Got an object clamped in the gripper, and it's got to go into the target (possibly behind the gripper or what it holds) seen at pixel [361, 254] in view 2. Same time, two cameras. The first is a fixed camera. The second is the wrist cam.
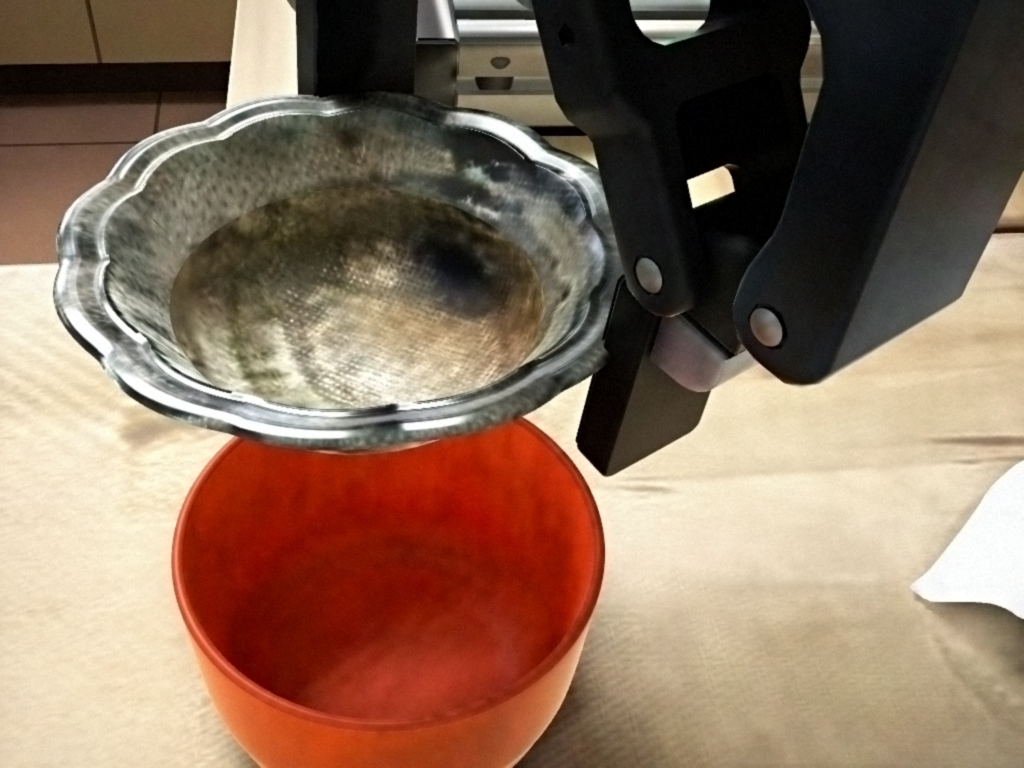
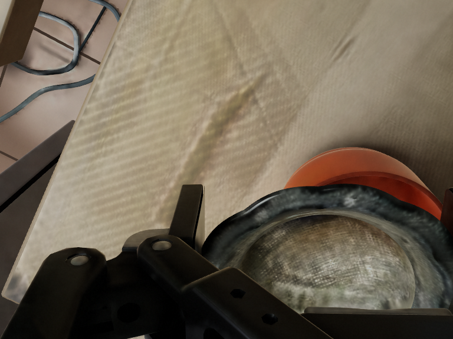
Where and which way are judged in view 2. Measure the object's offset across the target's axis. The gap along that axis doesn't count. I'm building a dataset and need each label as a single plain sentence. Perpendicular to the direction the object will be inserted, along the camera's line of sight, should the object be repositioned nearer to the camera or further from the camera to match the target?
It should be repositioned further from the camera.
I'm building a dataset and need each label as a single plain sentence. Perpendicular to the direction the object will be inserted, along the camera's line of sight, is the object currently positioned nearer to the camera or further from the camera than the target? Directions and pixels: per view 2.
It is positioned nearer to the camera.
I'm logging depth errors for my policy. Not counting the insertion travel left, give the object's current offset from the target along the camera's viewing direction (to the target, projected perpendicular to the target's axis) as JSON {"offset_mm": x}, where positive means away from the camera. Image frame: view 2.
{"offset_mm": -12.0}
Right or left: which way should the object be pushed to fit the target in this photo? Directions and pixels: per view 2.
It should be pushed to the right.
